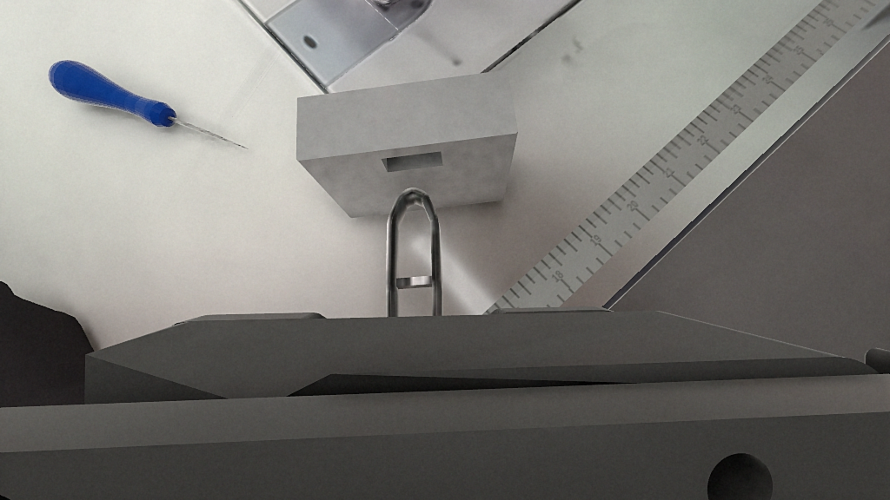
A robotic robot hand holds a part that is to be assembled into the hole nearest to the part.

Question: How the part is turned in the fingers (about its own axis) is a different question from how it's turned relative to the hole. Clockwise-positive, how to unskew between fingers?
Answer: +8°
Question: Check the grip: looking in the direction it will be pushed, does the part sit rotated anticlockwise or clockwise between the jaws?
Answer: It sits rotated anticlockwise between the jaws.
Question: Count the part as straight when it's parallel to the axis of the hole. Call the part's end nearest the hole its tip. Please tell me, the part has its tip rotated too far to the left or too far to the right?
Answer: Too far to the right.
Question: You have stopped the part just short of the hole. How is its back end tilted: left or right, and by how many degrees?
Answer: Left, 5°
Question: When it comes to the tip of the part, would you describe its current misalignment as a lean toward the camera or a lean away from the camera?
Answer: Away
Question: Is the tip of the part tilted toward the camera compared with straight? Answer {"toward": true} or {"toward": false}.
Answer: {"toward": false}
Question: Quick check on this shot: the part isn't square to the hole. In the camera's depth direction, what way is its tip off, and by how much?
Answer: Away from the camera, 6°
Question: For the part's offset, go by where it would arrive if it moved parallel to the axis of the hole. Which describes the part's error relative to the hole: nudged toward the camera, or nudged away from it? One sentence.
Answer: It's nudged away from the camera.
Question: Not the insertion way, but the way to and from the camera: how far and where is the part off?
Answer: 12.1 mm too far from the camera
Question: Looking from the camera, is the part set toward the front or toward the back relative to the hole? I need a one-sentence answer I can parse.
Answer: It is set toward the back.
